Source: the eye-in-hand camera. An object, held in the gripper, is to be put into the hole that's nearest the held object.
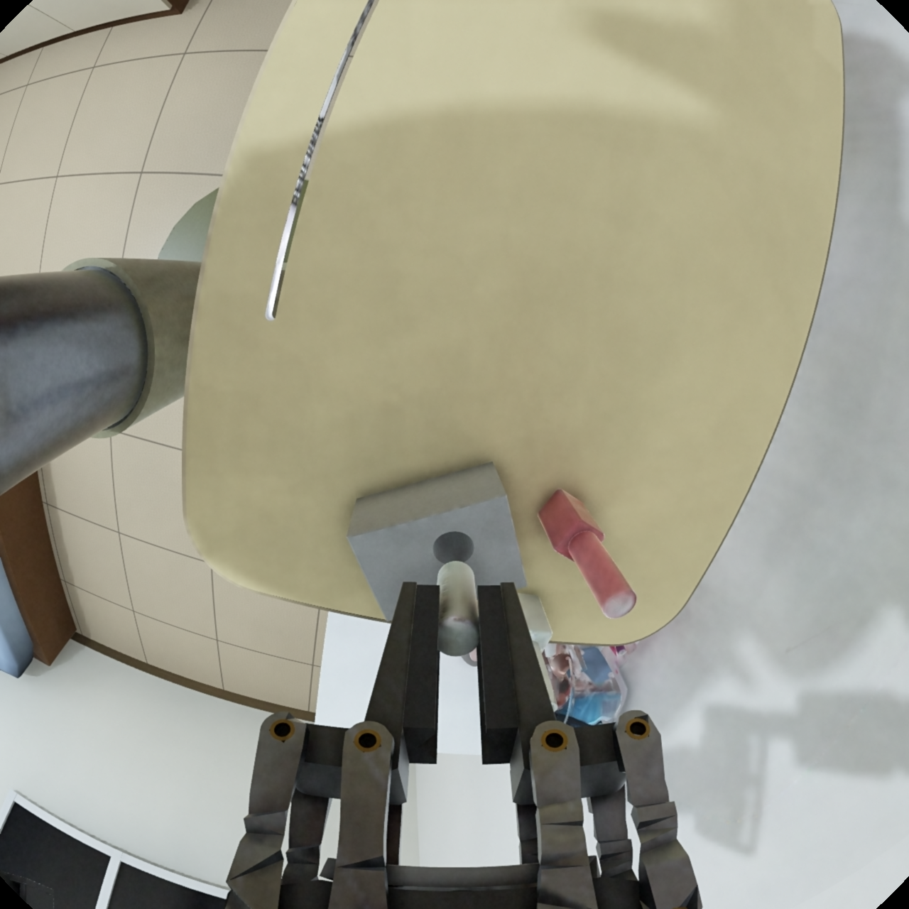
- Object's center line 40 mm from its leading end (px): [458, 625]
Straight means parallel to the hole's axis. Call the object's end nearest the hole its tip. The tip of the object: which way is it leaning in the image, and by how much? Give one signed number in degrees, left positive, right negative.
-2°
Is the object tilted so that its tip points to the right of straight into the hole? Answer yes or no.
yes
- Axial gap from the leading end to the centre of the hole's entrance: 19.4 mm
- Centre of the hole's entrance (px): [453, 548]
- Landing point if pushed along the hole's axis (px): [452, 550]
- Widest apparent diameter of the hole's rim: 41 px
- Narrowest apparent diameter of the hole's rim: 33 px
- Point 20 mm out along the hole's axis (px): [457, 575]
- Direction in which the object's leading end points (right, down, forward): [-0.02, -0.13, 0.99]
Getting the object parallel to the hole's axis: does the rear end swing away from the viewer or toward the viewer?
Away
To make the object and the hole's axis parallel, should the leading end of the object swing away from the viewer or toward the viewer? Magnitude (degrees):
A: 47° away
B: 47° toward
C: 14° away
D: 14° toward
D
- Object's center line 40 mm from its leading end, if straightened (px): [466, 647]
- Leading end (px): [455, 576]
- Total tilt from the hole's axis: 15°
